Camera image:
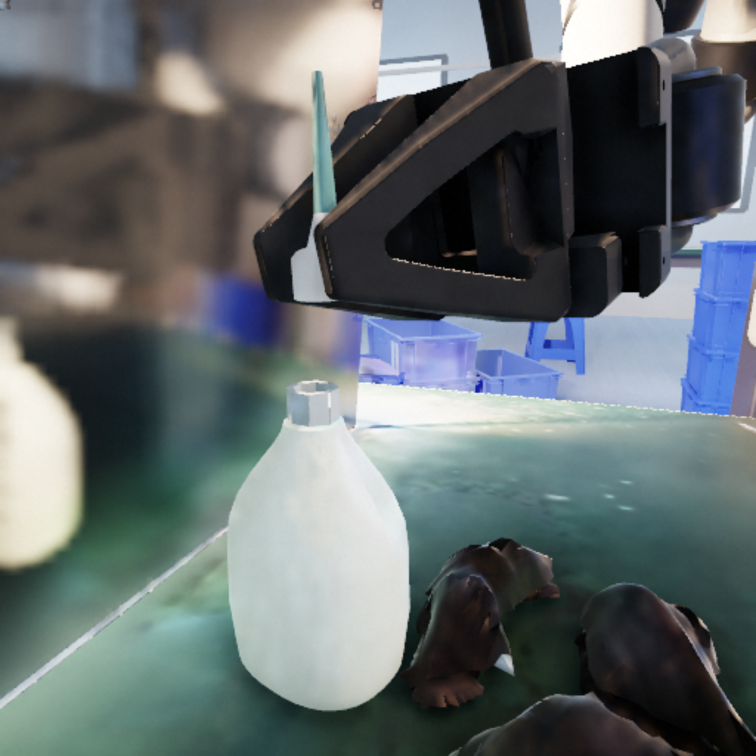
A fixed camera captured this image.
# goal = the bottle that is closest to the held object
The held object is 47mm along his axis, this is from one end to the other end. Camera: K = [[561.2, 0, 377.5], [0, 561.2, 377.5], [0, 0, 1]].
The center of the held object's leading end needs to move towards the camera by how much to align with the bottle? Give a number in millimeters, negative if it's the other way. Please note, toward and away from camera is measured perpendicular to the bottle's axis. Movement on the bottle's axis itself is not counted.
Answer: -1.1
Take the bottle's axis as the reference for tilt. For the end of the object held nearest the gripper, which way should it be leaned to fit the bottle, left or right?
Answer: right
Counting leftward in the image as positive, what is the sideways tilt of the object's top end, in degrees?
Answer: 2.3°
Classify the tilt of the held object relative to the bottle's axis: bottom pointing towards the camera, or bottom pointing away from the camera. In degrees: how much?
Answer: towards, 2.7 degrees
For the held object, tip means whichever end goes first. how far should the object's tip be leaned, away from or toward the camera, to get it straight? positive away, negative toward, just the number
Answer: +2.7°
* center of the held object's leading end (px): [330, 299]
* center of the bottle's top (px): [312, 387]
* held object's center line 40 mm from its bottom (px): [319, 107]
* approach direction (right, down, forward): [0.00, 0.97, 0.25]
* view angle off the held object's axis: 86.0 degrees
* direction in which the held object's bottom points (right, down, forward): [0.04, 0.98, 0.21]
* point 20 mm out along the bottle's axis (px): [310, 302]
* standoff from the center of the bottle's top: 20.7 mm
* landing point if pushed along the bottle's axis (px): [332, 388]
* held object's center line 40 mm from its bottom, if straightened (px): [327, 104]
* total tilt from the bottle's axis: 3.6 degrees
